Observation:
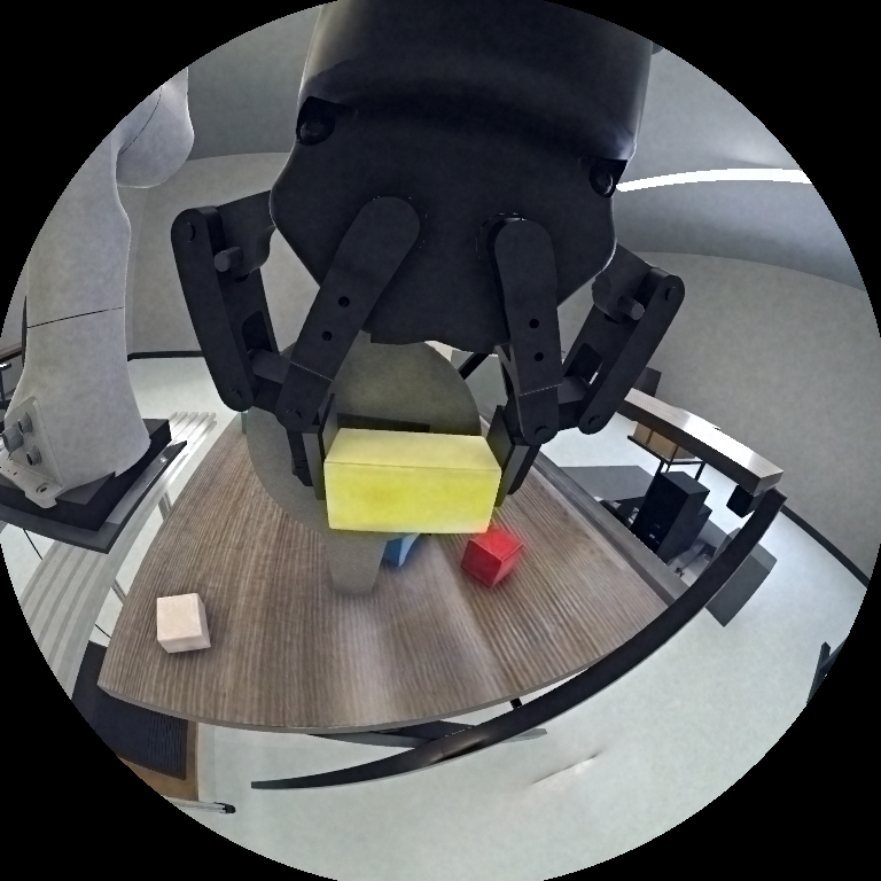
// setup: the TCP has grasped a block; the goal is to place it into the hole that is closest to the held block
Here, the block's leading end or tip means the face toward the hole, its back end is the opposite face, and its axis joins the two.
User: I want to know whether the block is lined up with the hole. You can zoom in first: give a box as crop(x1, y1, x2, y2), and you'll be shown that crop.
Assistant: crop(200, 270, 600, 670)
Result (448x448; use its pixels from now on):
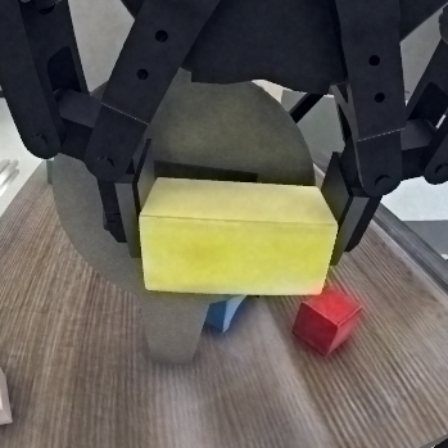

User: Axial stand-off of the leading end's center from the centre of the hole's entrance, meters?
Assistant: 0.008 m

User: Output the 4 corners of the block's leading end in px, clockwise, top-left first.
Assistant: (156, 175), (318, 185), (305, 248), (158, 242)

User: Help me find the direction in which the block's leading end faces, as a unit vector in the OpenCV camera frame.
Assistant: [-0.13, -0.44, 0.89]

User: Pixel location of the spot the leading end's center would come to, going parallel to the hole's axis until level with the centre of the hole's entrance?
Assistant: (234, 205)

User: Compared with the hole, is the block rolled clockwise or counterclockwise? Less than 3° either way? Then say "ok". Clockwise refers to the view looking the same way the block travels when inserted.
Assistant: Counterclockwise

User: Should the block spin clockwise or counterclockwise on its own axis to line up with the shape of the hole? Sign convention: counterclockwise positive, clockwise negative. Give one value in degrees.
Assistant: -4

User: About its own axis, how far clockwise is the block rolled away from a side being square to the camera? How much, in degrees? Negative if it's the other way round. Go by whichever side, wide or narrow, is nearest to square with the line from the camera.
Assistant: 9

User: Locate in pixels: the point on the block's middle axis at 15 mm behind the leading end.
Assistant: (237, 236)

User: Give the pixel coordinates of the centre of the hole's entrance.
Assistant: (179, 203)

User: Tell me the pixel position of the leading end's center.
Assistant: (235, 215)

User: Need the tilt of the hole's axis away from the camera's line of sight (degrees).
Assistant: 28
